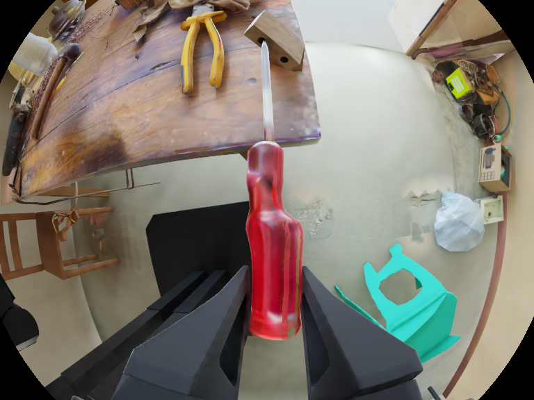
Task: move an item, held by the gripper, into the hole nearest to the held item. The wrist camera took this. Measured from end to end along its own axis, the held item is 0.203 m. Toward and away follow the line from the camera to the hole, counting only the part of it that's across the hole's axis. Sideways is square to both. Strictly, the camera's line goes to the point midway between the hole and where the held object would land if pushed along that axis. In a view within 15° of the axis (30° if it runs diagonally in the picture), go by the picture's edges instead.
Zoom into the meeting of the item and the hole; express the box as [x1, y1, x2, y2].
[220, 0, 320, 100]
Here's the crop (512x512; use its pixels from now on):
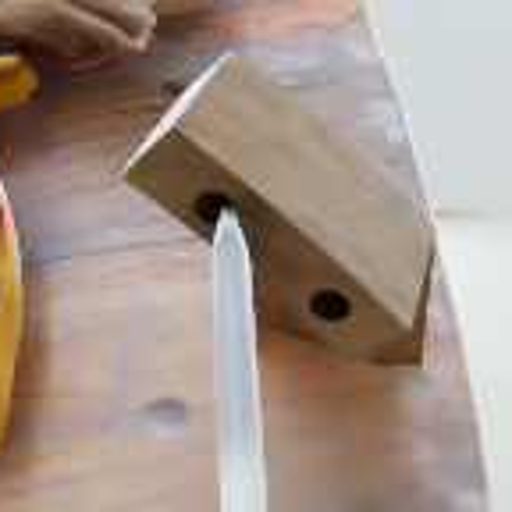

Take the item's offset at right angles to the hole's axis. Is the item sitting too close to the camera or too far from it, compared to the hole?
Too close

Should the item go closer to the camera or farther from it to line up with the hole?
Farther

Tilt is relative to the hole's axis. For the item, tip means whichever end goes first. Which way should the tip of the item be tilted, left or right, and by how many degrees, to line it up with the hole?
Right, 16.0 degrees

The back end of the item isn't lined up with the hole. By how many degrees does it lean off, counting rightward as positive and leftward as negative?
+16.0°

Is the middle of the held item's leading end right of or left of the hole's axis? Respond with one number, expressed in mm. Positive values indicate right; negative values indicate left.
+2.1

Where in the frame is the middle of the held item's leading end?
(227, 212)

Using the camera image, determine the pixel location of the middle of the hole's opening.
(214, 208)

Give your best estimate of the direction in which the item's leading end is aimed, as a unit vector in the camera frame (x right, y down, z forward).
[-0.02, -0.99, 0.15]

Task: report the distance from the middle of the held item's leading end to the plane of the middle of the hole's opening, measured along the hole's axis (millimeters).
1.8 mm

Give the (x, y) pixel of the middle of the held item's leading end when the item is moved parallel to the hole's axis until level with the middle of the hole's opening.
(230, 207)
